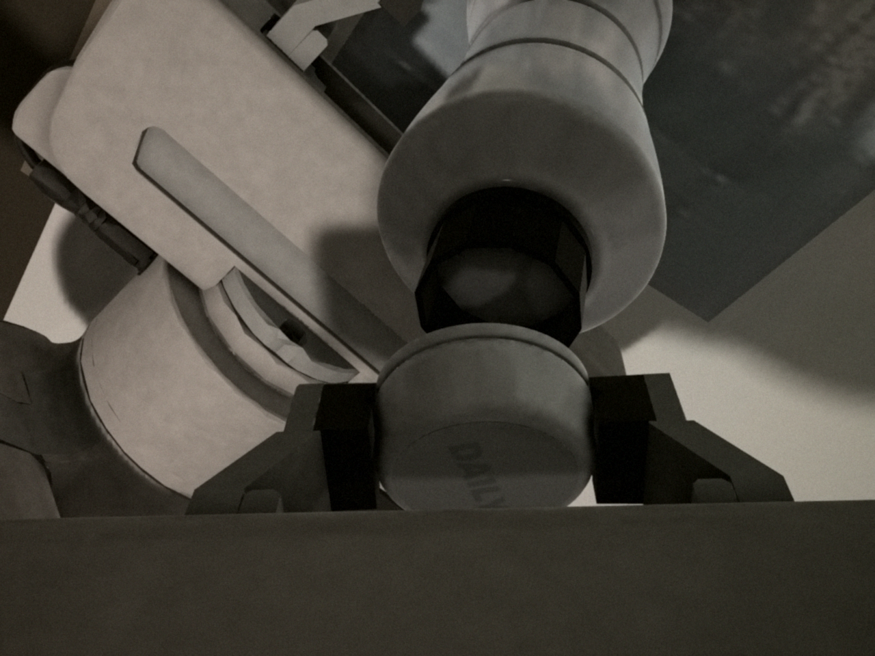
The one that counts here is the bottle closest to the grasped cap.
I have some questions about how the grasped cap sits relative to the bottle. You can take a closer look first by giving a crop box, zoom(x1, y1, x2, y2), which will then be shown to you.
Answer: zoom(330, 130, 780, 580)
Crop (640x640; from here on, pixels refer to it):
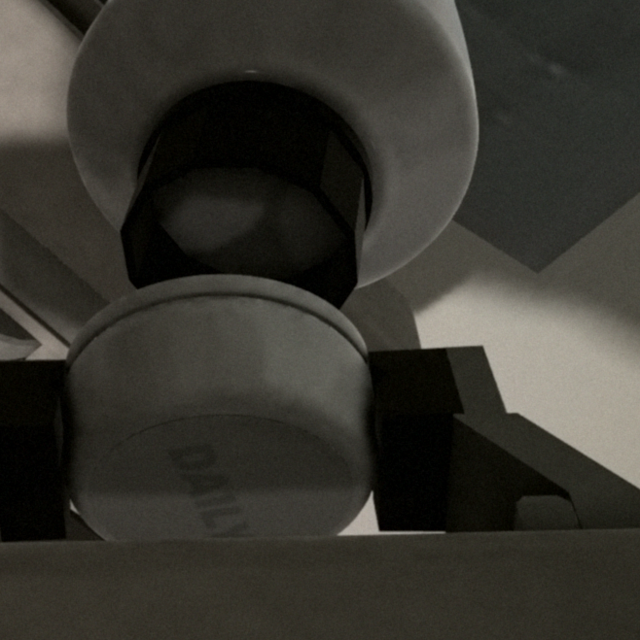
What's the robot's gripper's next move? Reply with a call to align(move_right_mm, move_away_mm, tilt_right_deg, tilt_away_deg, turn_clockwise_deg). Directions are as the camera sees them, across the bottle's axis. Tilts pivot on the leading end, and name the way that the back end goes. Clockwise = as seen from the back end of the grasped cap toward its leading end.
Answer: align(-0.8, -2.6, -12, -6, 0)
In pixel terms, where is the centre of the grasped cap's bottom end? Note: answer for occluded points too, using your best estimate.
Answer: (216, 376)
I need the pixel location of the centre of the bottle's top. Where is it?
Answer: (238, 257)
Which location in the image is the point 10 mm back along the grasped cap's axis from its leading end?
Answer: (218, 437)
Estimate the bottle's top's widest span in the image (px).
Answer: 237
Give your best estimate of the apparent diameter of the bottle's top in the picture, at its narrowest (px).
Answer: 184
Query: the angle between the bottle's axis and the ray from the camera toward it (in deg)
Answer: 39
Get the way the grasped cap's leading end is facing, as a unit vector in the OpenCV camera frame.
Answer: [0.00, -0.73, 0.68]
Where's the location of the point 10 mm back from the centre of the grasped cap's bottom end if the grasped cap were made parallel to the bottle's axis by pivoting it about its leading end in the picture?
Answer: (204, 429)
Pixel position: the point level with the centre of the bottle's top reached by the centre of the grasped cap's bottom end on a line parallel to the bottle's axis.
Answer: (240, 272)
